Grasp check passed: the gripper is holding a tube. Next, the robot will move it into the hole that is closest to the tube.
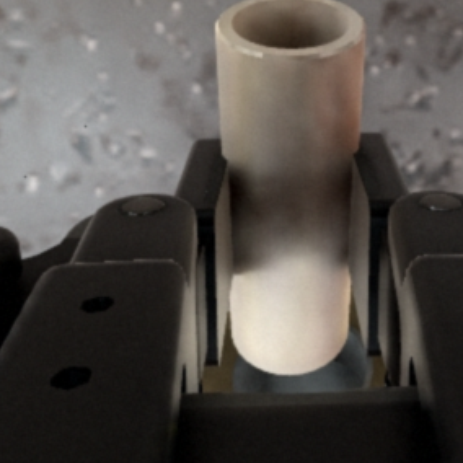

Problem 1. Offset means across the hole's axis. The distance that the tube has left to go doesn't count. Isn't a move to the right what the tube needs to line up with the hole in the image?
Yes

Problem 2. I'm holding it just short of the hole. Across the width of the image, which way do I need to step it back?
To the right.

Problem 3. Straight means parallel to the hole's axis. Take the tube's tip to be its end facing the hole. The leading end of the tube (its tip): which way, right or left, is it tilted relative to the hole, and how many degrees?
Left, 8°

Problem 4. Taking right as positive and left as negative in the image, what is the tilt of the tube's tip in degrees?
-8°
